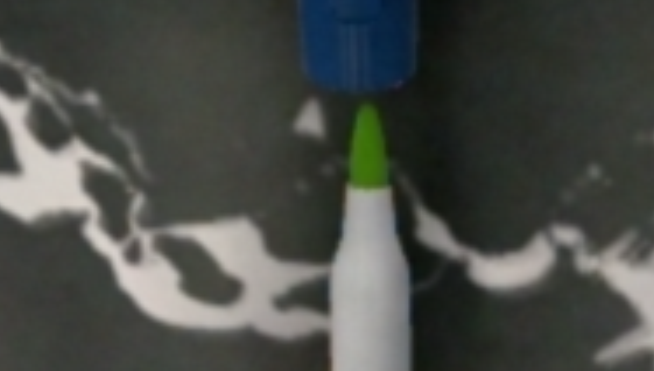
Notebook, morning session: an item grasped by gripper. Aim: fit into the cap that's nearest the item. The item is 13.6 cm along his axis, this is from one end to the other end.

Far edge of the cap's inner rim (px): [359, 48]
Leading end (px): [367, 104]
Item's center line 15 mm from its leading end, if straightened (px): [372, 246]
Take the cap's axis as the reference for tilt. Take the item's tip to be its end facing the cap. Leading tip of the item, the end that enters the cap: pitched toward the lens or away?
Away
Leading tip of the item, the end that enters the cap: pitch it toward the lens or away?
Toward the lens
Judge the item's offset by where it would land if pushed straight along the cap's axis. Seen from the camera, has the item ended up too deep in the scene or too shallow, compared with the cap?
Too shallow
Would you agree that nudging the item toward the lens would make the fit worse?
Yes
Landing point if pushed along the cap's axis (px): [367, 96]
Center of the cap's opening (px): [360, 68]
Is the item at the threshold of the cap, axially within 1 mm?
Yes
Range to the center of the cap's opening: 11.8 cm
